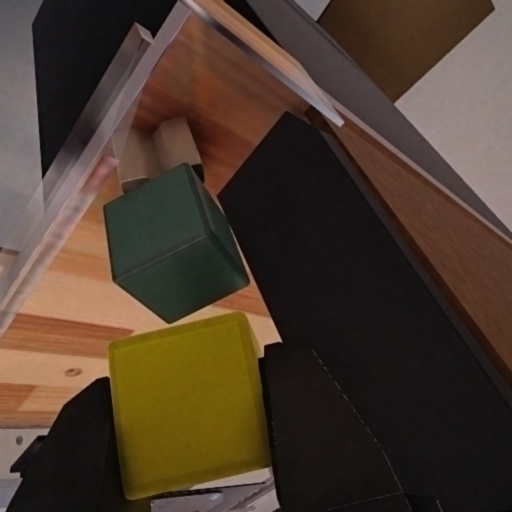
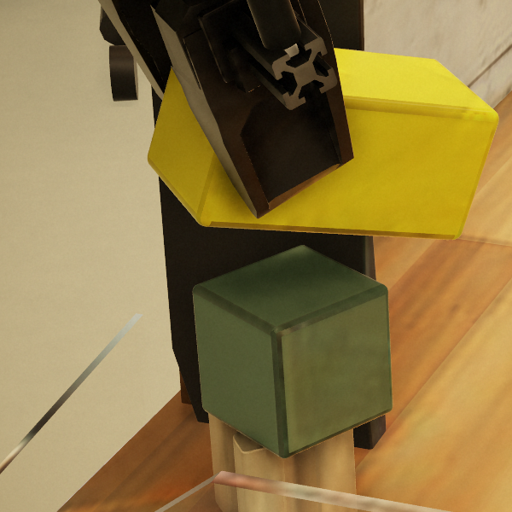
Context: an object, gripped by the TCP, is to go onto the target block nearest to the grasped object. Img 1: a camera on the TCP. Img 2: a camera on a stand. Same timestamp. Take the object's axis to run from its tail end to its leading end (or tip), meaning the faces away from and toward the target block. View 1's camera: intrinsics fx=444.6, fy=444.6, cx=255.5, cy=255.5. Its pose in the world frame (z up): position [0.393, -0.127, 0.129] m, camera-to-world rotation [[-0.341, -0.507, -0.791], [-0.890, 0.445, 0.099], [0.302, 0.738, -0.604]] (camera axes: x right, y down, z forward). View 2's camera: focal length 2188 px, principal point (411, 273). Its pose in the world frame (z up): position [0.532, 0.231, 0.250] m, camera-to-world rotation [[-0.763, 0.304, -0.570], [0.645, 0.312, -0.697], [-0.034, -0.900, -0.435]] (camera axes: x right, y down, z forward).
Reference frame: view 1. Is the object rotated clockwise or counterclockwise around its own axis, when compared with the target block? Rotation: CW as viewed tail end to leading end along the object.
clockwise
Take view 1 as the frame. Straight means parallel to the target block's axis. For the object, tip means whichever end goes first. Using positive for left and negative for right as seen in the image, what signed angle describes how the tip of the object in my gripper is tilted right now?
-5°
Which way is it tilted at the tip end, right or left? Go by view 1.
right
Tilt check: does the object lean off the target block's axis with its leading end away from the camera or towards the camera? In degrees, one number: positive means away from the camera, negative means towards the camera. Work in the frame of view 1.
-18
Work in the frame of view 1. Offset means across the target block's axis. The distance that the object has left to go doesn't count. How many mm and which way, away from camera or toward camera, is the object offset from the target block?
4 mm away from the camera.
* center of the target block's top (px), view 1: (187, 284)
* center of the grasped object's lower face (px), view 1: (202, 345)
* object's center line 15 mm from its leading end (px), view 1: (212, 405)
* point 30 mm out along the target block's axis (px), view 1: (214, 383)
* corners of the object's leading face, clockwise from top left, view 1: (103, 340), (244, 306), (262, 349), (176, 369)
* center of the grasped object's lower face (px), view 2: (304, 204)
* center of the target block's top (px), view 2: (289, 284)
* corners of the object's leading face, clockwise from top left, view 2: (142, 163), (398, 181), (462, 244), (197, 229)
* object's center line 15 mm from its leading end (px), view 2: (324, 136)
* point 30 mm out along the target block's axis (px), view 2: (280, 148)
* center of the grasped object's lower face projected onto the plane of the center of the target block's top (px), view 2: (309, 281)
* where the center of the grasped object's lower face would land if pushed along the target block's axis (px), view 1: (188, 293)
